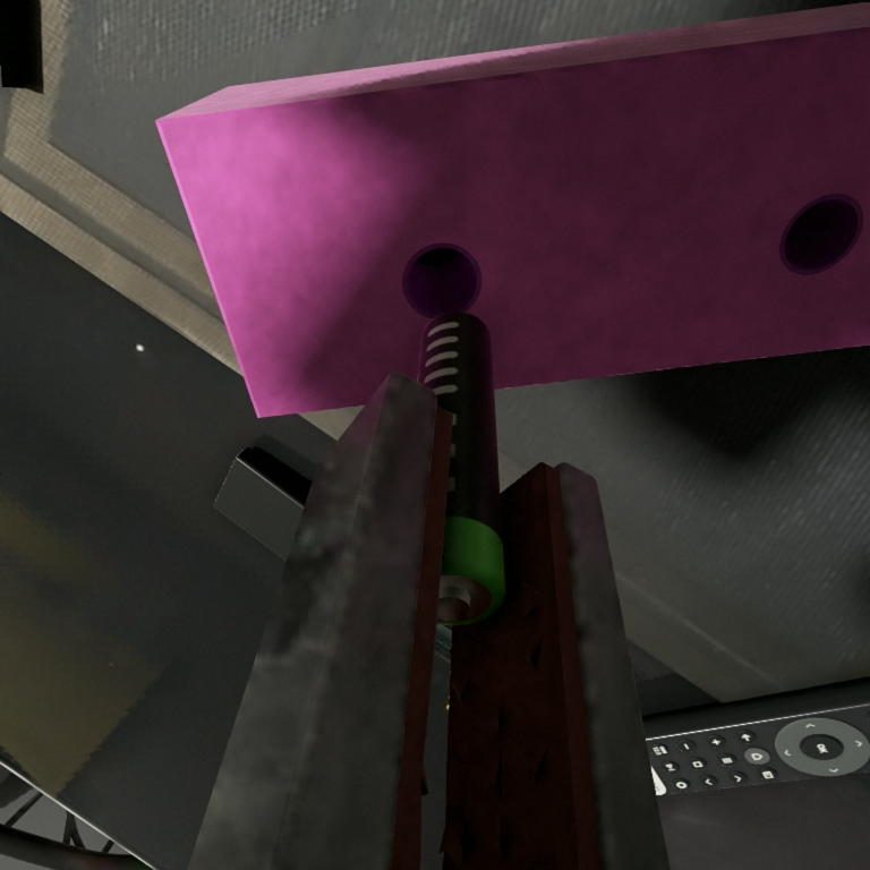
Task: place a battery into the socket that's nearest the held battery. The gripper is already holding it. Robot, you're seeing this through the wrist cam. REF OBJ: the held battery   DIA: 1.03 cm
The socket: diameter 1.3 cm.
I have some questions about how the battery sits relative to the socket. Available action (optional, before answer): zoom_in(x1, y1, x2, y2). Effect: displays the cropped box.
zoom_in(270, 110, 750, 590)
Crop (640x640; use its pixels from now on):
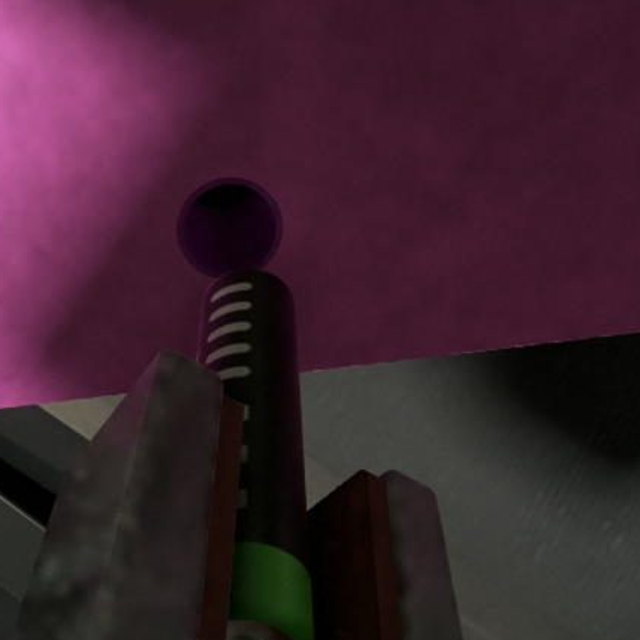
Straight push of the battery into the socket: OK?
Not yet. Tilt the battery's rear end 6° right and 6° towards the camera, pivoting on its leading end. Move the battery 2.0 mm away from the camera. Then push it straight in.
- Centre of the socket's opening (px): (229, 230)
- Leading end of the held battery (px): (248, 306)
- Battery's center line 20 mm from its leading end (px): (245, 428)
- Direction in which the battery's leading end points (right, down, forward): [0.04, -0.67, 0.74]
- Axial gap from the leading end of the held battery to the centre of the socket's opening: 27.5 mm
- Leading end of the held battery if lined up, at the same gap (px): (245, 323)
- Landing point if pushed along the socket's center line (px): (232, 215)
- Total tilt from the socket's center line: 8°
